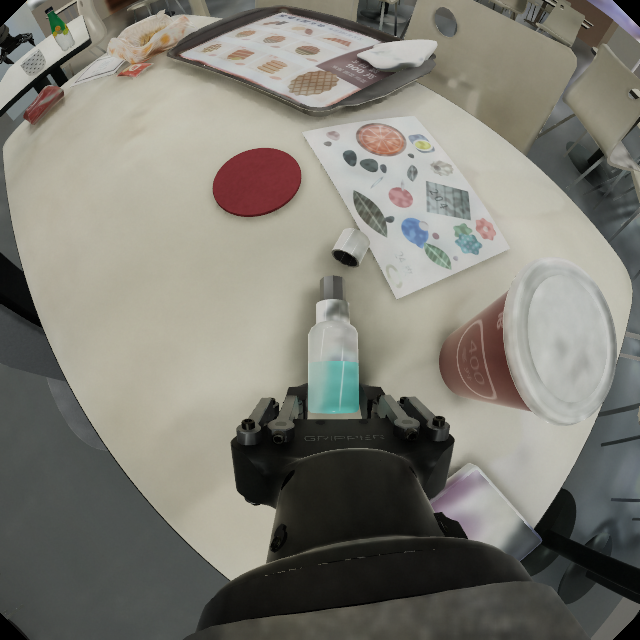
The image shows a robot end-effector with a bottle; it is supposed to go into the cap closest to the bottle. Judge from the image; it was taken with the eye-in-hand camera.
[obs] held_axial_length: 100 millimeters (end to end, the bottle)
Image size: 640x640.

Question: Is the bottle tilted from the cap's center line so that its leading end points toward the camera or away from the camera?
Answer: away

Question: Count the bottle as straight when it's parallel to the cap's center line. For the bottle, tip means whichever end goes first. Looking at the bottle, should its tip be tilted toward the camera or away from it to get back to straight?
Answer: toward

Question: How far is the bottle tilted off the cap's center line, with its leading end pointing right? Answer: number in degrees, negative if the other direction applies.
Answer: -27

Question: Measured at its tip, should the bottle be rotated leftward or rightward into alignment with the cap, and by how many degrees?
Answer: Rightward, 27°

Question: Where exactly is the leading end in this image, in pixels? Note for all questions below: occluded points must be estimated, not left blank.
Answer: (332, 280)

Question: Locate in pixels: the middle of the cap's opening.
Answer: (345, 258)

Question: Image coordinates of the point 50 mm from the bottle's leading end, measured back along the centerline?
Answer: (333, 343)

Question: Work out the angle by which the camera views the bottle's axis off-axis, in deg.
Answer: 67°

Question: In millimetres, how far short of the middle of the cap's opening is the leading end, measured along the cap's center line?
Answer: 21.4 mm

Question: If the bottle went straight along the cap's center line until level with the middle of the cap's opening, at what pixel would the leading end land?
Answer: (344, 258)

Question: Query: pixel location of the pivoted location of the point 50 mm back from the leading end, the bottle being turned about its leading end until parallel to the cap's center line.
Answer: (302, 336)

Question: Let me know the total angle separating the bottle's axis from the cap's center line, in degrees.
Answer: 27°
